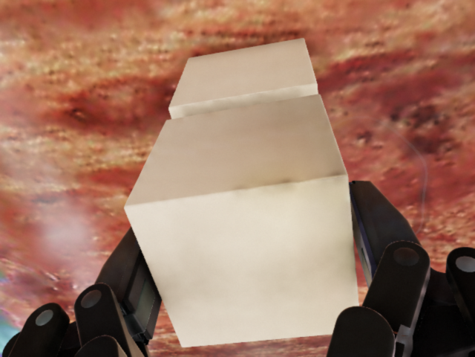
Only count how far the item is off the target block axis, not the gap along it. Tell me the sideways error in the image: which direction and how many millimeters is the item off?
Right, 0.7 mm
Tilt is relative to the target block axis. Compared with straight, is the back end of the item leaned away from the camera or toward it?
Toward the camera
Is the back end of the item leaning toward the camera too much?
Yes
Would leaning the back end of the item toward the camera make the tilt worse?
Yes
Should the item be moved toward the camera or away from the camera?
toward the camera
